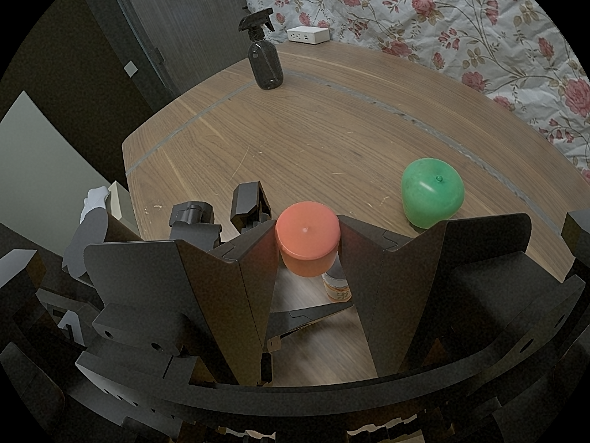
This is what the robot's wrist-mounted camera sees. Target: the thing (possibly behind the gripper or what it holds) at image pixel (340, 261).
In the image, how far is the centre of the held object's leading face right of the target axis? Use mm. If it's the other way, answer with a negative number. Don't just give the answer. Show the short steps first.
Lower end at (309, 251), target at (340, 261)
Gap along the axis ≈ 30.3 mm
Pushed straight on, it lands at (315, 268)
Its miss has a component of 25.8 px left
Scale that way ≈ 1.61 px/mm
Offset = 25.8 / 1.61 = 16.0 mm
Answer: -16.0
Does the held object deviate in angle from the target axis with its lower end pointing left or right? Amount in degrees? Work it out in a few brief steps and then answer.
Lower end at (309, 251)
20 mm back along its center line: (308, 233)
If it were straight, that would be at (303, 233)
The difference has a component of 5.2 px right
At about 2.38 px/mm, that's 5.2 / 2.38 = 2.2 mm
Its tail end leans asin(2.2 / 20) = 6° that way, so its lower end points left
Answer: left, 6°
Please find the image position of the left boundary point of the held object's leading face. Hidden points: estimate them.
(281, 254)
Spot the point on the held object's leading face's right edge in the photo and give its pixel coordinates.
(336, 247)
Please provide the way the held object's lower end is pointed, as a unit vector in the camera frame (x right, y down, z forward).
[0.08, 0.49, 0.87]
